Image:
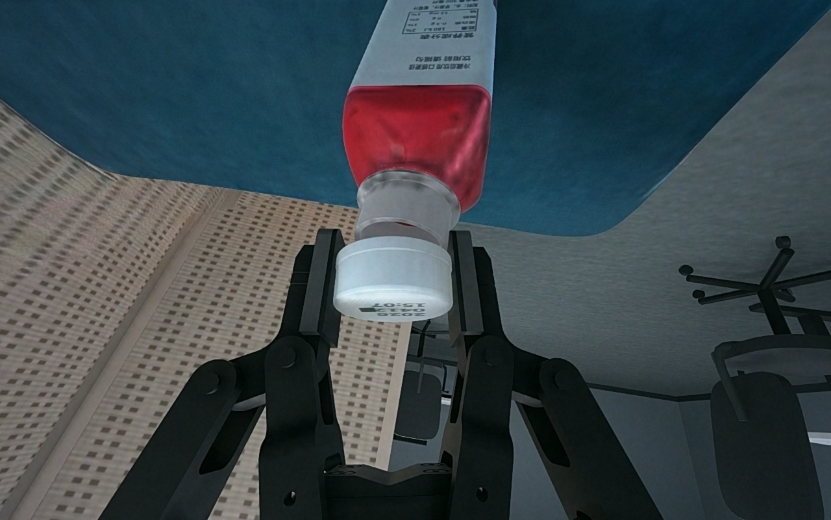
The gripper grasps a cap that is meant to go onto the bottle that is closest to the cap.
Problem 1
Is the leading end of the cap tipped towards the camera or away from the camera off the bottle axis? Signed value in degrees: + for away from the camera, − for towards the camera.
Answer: -2
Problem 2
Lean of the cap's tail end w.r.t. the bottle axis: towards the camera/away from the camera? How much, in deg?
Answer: away, 2 degrees
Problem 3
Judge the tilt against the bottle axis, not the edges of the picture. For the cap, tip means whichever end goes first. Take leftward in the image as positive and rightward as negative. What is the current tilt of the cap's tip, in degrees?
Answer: 10°
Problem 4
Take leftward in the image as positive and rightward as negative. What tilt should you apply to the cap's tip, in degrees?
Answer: -10°
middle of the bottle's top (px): (400, 246)
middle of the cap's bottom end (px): (394, 263)
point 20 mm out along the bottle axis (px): (389, 298)
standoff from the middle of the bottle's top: 6.2 mm
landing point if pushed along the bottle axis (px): (397, 248)
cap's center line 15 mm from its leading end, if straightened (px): (386, 302)
